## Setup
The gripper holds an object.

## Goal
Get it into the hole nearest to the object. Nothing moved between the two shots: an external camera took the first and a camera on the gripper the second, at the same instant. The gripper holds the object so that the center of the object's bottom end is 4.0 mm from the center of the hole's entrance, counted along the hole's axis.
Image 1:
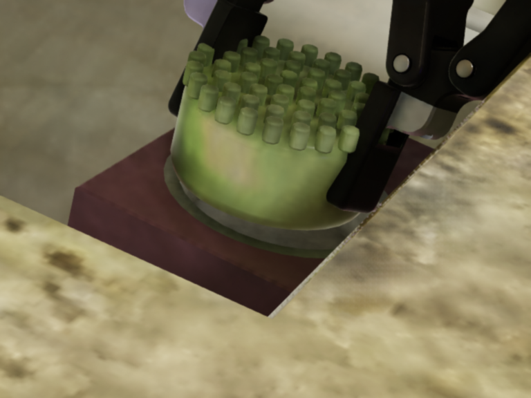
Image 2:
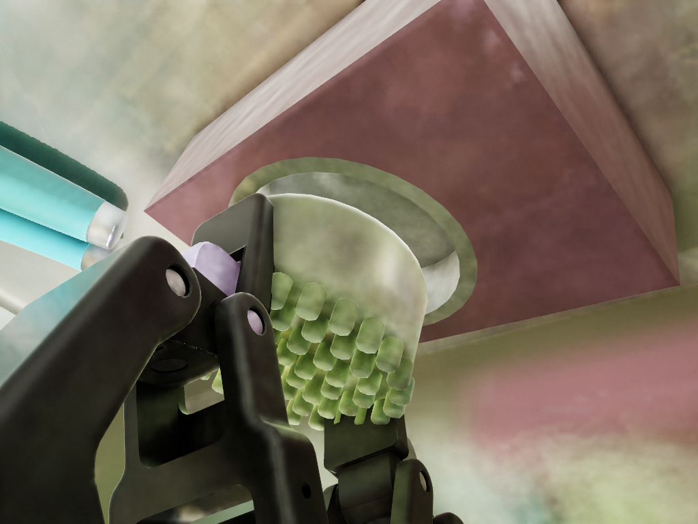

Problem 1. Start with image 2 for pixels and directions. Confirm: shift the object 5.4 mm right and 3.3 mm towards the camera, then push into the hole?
Yes. It's already straight, so go ahead.
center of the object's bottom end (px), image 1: x=267, y=184
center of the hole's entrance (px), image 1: x=281, y=192
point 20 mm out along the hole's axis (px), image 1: x=296, y=135
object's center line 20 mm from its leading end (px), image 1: x=282, y=125
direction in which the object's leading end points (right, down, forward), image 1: [-0.22, 0.86, 0.45]
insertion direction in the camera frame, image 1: [-0.22, 0.85, 0.48]
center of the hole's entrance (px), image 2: x=347, y=256
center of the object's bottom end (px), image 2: x=323, y=267
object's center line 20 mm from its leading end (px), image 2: x=301, y=324
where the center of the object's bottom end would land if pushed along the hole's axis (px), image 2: x=327, y=256
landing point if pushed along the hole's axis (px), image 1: x=264, y=195
